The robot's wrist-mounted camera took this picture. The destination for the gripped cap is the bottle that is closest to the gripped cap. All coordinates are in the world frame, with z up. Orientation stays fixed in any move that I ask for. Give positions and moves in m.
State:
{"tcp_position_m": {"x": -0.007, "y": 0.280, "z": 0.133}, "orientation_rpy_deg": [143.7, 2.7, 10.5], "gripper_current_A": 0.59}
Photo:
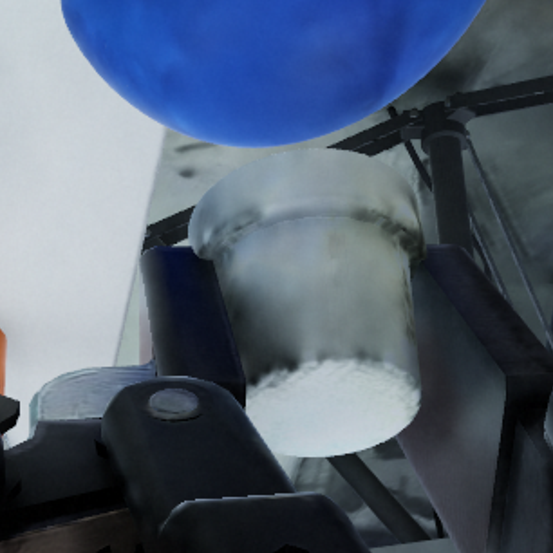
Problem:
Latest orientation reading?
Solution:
[143.7, 2.7, 10.5]

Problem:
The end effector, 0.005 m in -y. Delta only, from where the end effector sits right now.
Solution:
{"x": 0.000, "y": -0.005, "z": 0.000}

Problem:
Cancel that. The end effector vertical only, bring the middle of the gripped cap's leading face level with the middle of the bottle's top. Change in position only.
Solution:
{"x": 0.000, "y": 0.000, "z": -0.018}
